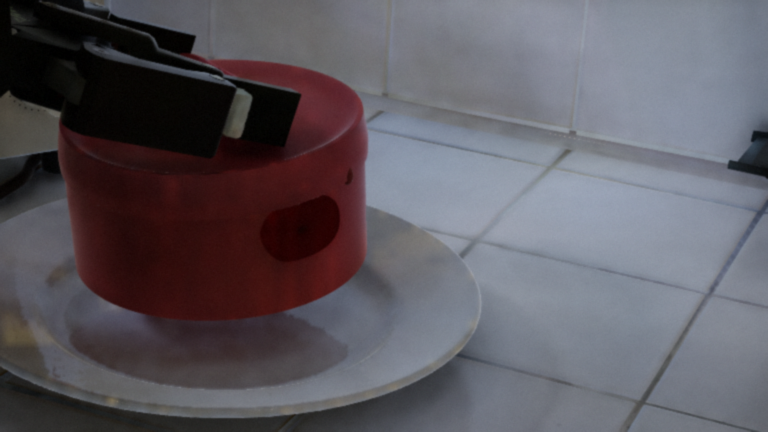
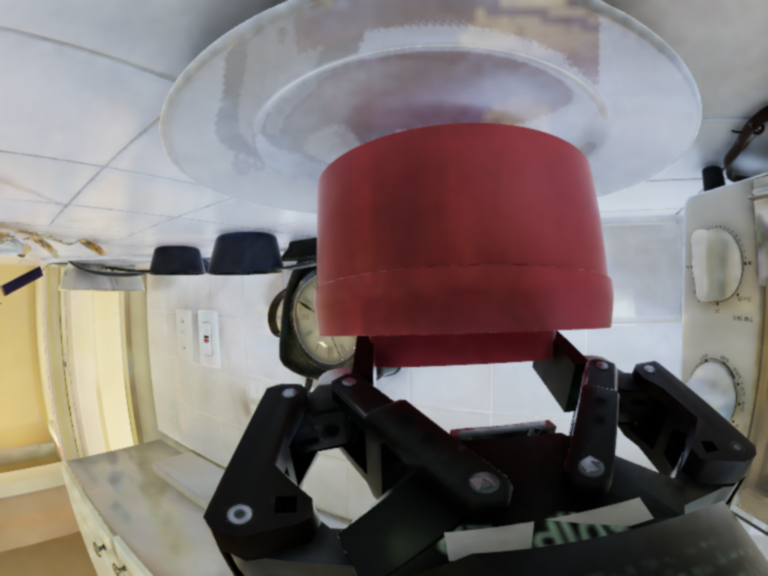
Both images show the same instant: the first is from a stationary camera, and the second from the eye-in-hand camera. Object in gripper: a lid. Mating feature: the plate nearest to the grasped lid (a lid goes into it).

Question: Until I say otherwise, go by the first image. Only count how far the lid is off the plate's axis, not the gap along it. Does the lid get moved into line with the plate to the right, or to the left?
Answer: left
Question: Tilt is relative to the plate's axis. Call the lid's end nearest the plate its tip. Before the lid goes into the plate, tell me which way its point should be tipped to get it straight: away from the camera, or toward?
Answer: Toward
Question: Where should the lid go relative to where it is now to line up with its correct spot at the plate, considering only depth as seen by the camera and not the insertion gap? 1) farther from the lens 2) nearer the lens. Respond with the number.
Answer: 2
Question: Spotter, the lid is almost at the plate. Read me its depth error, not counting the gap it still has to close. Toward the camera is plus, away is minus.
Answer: -13.4 mm
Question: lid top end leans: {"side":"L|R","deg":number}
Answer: {"side":"L","deg":5}
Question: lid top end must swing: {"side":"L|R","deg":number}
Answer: {"side":"R","deg":5}
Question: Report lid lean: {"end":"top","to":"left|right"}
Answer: {"end":"top","to":"left"}
